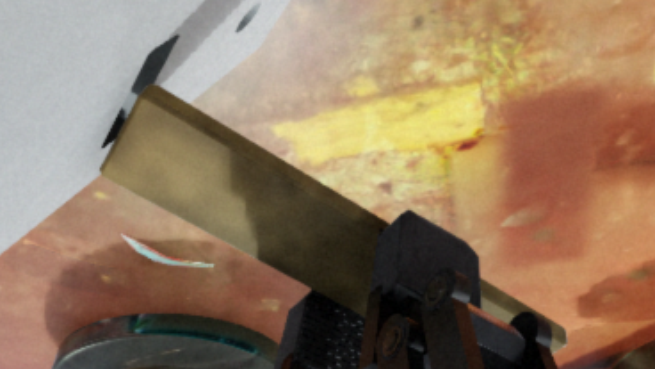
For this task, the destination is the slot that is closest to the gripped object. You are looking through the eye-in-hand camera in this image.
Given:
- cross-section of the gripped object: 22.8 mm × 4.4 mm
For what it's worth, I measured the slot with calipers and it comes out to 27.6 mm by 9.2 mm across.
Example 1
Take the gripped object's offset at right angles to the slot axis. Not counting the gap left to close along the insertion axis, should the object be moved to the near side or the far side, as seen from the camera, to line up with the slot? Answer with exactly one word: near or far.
far

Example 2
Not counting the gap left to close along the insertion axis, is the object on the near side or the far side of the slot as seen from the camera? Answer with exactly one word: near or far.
near

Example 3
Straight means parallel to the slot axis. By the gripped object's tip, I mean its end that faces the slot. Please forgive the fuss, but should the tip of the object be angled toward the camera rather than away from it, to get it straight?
No

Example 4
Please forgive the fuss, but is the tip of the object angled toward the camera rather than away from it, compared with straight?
Yes

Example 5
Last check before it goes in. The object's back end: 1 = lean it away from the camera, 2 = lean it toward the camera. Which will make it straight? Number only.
2

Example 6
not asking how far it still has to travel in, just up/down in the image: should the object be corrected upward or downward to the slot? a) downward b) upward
b

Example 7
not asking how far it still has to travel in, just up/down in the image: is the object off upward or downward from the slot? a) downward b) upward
a

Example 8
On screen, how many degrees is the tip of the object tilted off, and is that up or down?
8°, down

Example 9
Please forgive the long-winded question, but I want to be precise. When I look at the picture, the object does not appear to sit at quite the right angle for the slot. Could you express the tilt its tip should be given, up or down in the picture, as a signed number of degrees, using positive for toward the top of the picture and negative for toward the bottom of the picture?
+8°

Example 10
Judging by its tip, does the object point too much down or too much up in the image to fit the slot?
down
